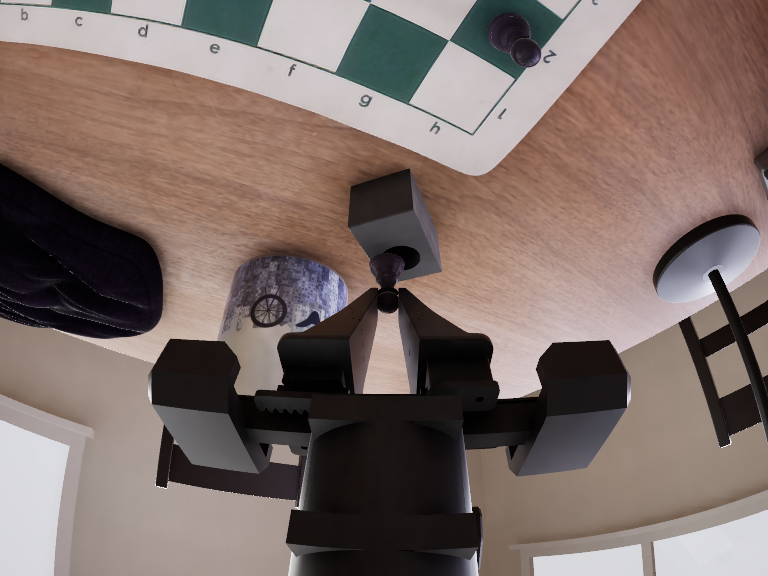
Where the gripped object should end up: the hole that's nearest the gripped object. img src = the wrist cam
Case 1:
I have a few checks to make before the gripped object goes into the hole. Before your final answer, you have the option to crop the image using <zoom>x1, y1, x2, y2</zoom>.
<zoom>340, 240, 450, 350</zoom>
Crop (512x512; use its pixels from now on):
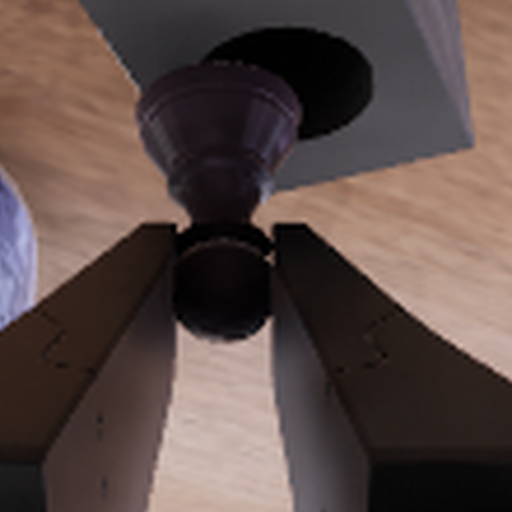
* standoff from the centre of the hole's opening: 7 mm
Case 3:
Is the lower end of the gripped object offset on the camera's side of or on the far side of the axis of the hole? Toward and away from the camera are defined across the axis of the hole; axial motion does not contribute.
camera's side
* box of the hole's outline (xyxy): [190, 27, 375, 142]
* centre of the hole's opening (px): x=283, y=87
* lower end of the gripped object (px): x=217, y=112
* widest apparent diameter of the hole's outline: 184 px
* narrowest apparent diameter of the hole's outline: 115 px
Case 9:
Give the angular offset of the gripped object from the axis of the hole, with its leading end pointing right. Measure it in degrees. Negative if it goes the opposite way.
-1
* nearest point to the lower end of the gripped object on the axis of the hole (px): x=285, y=132
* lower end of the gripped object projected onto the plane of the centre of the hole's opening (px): x=216, y=67
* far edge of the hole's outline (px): x=283, y=142
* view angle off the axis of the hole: 51 degrees
